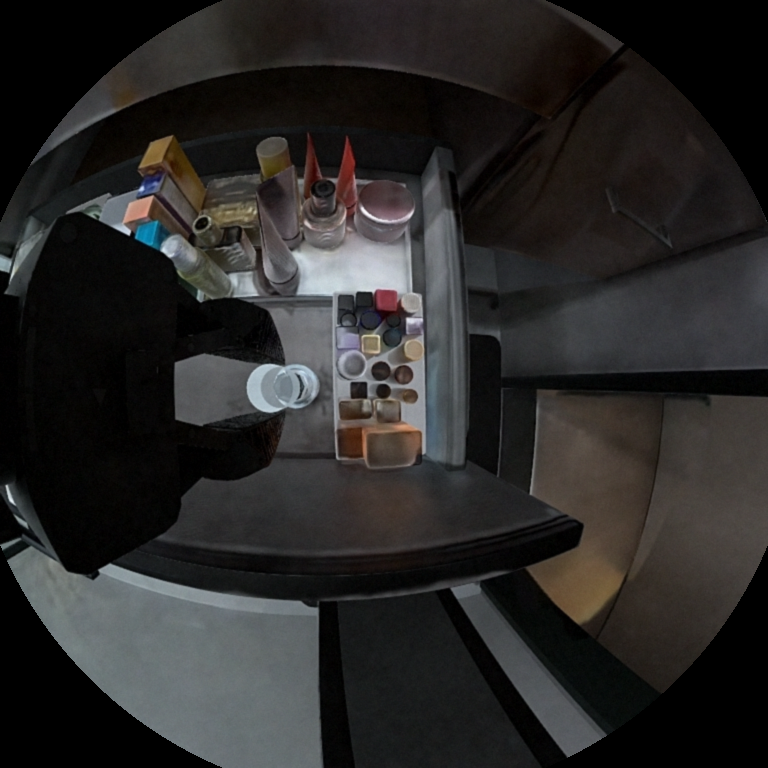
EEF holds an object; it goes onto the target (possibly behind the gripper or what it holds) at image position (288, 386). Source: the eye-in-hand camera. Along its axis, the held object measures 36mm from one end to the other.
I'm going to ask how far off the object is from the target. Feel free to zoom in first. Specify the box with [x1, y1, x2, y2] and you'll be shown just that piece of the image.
[240, 340, 340, 440]
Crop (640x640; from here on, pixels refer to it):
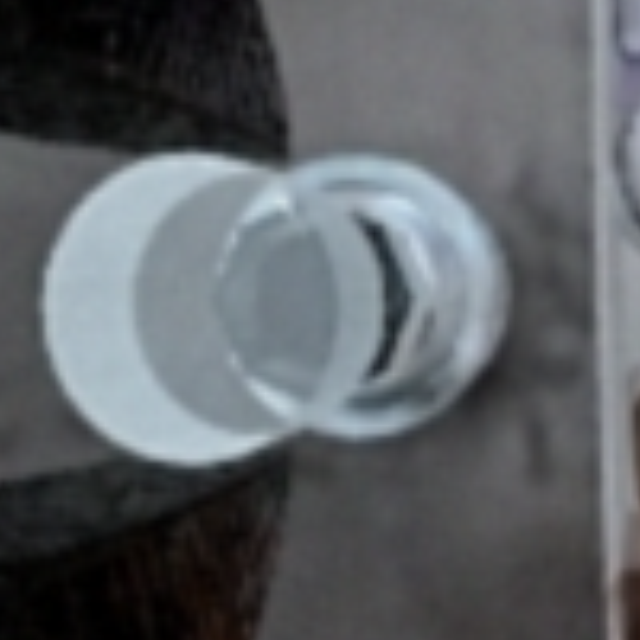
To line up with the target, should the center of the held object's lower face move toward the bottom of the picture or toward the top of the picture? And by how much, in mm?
0 mm
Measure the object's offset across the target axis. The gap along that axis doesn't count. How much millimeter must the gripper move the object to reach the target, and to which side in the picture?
5 mm to the right
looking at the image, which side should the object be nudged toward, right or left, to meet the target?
right
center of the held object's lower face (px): [256, 303]
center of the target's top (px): [311, 300]
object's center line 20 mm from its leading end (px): [220, 306]
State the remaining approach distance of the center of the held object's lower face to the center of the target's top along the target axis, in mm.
Can't tell exactly when looking along the axis: probably 0 to 16 mm. A side view would settle it.
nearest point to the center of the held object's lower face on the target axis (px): [295, 302]
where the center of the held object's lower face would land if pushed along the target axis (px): [274, 302]
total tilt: 1°
